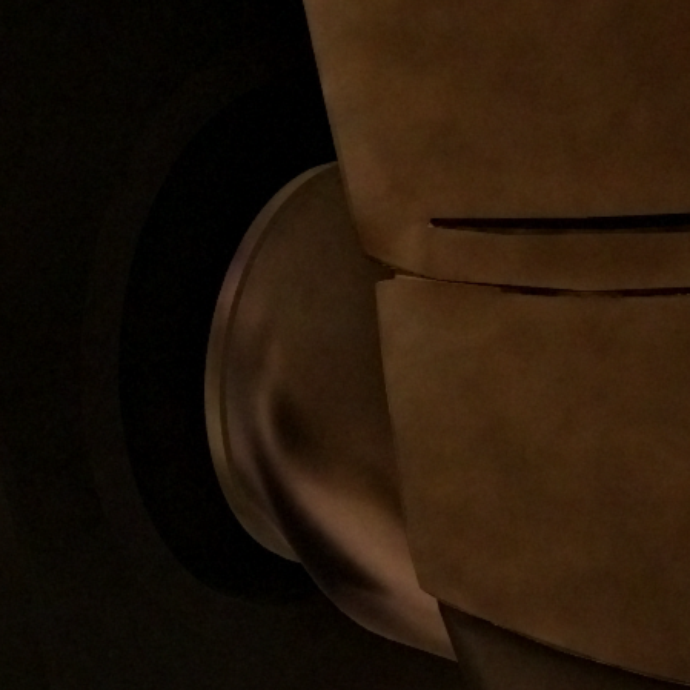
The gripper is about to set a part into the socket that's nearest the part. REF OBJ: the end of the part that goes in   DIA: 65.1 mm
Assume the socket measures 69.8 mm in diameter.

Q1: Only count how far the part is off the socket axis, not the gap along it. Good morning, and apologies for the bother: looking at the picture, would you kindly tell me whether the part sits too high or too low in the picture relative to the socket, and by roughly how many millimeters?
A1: Too low, by 1.7 mm
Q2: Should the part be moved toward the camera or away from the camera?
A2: toward the camera
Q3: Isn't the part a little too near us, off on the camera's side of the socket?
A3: No
